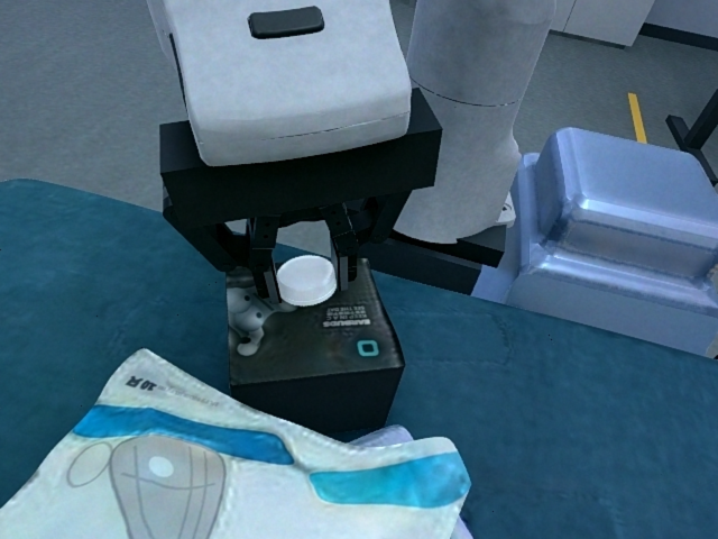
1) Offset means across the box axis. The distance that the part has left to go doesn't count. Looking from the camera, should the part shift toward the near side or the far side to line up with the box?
Near side

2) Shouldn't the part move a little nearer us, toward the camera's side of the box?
Yes

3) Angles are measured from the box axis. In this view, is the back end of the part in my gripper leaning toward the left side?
Yes

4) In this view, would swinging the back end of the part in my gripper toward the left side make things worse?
Yes

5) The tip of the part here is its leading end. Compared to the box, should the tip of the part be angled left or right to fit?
Left.

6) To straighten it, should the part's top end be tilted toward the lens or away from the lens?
Toward the lens, 7 degrees.

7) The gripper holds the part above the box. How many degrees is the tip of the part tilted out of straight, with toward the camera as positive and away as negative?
+7°

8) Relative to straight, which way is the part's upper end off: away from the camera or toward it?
Its upper end is off away from the camera.

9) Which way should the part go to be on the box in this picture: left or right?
right

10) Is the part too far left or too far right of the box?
left

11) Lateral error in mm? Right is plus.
-3.8 mm
